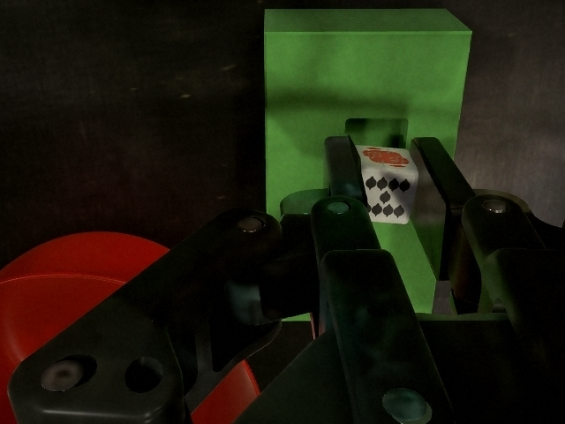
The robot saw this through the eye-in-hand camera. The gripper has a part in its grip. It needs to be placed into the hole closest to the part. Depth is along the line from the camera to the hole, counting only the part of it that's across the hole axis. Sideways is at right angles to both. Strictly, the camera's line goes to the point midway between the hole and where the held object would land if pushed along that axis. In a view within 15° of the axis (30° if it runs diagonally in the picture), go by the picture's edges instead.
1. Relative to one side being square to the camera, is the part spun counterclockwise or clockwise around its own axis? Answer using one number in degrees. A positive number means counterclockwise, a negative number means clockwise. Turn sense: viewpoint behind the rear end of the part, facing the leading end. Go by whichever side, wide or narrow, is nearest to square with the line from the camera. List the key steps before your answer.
Across its leading end, its midline runs from (347, 169) to (403, 173)
Square to the camera, that would run from (348, 181) to (402, 161)
So it's rolled about 27° clockwise
Final answer: -27

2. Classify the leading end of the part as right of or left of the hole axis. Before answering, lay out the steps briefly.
Leading end at (375, 171), hole at (374, 147)
Gap along the axis ≈ 11.5 mm
Pushed straight in, it lands at (369, 154)
Its miss has a component of 7.0 px left
Scale that way ≈ 3.42 px/mm
Offset = 7.0 / 3.42 = 2.0 mm
Final answer: Left

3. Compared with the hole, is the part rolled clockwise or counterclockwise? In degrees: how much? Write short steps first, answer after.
Across its leading end, its midline runs from (347, 169) to (403, 173)
Matched to the hole, that would run from (347, 171) to (403, 171)
So it's rolled about 6° clockwise
Final answer: Clockwise, 6°

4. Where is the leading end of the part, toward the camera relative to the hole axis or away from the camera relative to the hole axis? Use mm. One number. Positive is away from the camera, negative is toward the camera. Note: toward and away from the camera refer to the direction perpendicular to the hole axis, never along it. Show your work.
Leading end at (375, 171), hole at (374, 147)
Gap along the axis ≈ 11.5 mm
Pushed straight in, it lands at (369, 154)
Its miss has a component of 5.3 px away from the camera
Scale that way ≈ 3.06 px/mm
Offset = 5.3 / 3.06 = 1.7 mm
Final answer: 1.7

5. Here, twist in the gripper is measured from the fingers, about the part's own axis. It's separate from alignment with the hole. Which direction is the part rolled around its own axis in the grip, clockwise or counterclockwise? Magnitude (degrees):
Clockwise, 5°

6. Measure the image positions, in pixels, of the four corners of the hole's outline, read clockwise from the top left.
(344, 118), (408, 117), (402, 175), (341, 175)

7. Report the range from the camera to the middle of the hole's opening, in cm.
19.0 cm

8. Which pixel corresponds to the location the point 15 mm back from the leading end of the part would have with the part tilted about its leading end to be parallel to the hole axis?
(383, 196)

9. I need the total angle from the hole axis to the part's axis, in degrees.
1°
